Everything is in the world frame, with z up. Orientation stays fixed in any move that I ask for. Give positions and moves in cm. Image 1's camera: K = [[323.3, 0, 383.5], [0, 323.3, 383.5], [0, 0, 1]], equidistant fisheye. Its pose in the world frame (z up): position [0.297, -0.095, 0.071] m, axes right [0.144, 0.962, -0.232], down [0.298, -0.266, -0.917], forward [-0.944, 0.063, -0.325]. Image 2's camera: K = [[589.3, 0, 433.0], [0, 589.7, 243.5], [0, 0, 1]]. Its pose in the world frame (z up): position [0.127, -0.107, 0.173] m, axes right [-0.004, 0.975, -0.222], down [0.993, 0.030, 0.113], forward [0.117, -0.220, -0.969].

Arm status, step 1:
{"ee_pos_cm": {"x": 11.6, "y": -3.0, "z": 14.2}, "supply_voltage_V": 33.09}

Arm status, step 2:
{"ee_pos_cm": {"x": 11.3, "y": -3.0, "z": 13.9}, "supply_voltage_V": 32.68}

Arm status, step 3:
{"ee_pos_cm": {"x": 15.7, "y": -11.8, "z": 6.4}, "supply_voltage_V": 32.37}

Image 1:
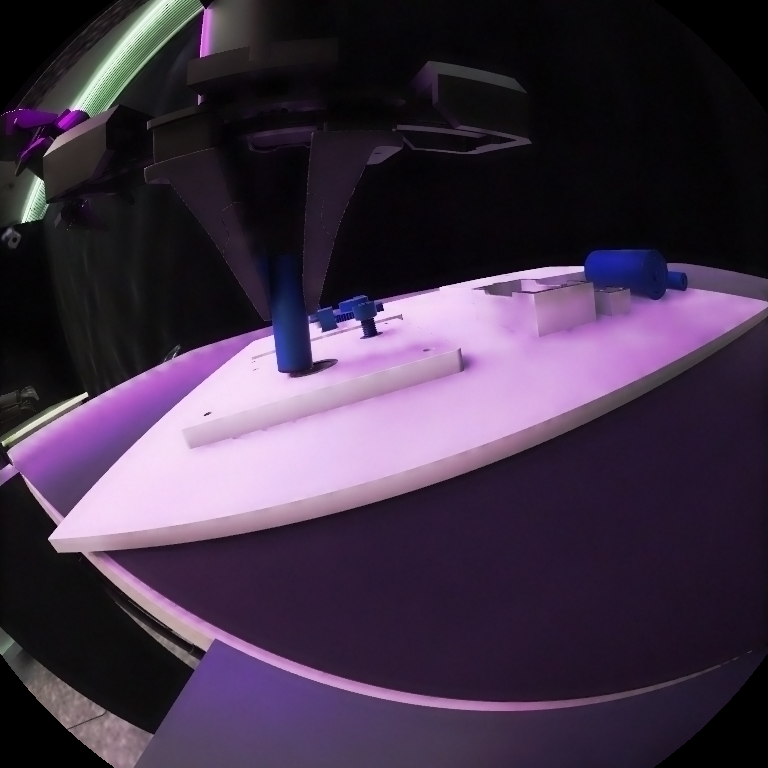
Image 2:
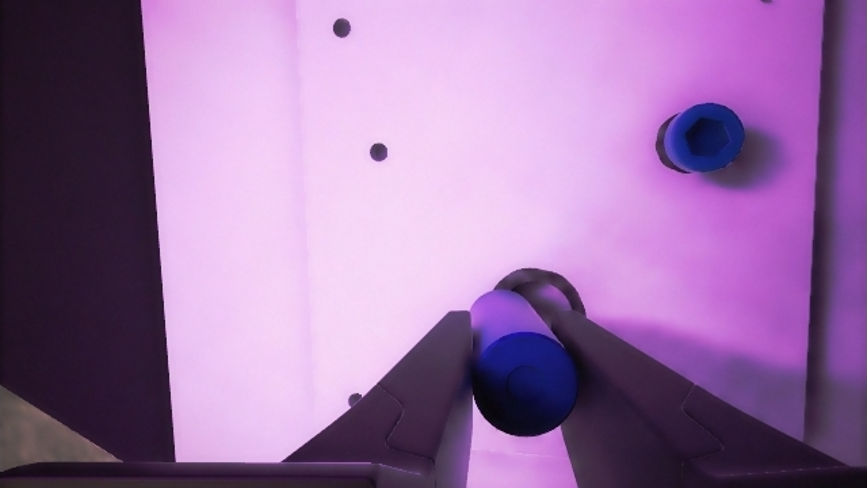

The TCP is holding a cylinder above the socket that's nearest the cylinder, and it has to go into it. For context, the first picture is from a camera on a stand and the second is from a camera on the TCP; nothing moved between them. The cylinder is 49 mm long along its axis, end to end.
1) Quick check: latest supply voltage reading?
32.37 V
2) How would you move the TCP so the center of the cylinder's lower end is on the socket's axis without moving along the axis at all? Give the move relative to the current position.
{"x": -0.1, "y": 0.8, "z": 0.0}
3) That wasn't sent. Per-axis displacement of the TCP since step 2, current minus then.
{"x": 4.4, "y": -8.8, "z": -7.5}
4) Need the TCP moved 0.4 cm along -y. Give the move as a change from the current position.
{"x": 0.0, "y": -0.4, "z": 0.0}
